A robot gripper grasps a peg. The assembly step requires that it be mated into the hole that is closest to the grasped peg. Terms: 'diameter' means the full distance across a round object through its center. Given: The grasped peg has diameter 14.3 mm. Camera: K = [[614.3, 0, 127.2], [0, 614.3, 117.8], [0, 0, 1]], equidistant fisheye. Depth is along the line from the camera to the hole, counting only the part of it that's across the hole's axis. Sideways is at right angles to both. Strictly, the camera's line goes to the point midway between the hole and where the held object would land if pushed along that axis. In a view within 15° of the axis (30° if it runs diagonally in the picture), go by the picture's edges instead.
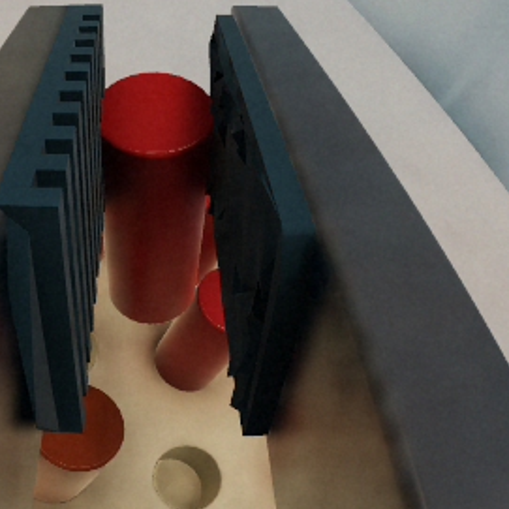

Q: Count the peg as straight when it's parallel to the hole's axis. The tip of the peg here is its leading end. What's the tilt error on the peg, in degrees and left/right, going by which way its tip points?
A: 14° right
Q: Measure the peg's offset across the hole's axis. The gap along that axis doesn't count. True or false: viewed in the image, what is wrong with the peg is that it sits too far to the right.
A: True
